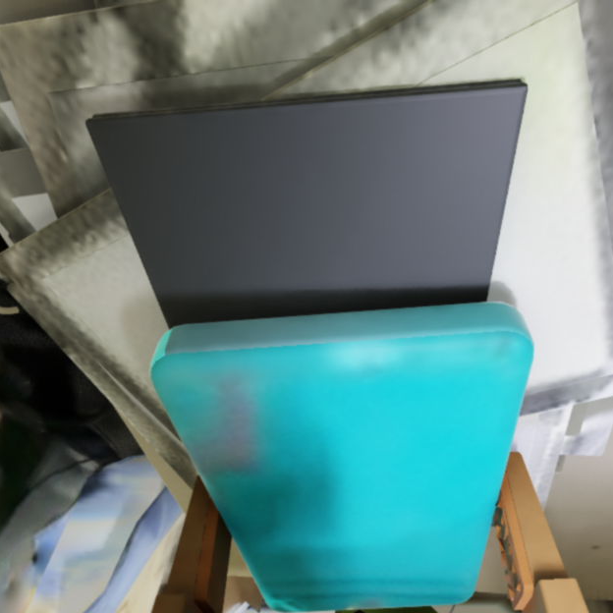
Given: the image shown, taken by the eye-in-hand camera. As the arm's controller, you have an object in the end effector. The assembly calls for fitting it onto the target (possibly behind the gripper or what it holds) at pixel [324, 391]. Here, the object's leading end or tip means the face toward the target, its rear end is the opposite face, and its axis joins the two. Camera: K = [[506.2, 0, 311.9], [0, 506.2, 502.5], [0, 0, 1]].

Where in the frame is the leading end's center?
(355, 485)
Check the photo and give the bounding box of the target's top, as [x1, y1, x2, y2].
[78, 81, 533, 525]
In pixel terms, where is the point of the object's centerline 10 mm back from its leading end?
(356, 516)
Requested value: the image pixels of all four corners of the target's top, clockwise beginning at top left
(78, 119), (533, 81), (444, 525), (242, 513)
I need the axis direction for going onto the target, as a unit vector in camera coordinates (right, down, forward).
[0.14, -0.83, 0.54]
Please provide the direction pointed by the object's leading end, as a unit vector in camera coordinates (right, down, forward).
[0.03, -0.81, 0.59]
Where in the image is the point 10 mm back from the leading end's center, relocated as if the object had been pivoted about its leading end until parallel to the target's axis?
(352, 517)
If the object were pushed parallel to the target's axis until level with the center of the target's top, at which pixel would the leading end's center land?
(359, 456)
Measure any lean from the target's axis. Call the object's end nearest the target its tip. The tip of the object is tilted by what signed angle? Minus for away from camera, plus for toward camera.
-3°
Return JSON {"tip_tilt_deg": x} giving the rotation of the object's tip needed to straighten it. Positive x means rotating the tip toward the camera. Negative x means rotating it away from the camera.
{"tip_tilt_deg": 3}
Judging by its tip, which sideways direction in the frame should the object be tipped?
Right
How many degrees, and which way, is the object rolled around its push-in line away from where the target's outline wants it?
3° counterclockwise.
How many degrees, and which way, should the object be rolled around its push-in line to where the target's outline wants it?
3° clockwise.
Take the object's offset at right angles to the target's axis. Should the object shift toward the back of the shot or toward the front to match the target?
Toward the front
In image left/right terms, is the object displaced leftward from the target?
No
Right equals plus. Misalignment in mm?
11.2 mm
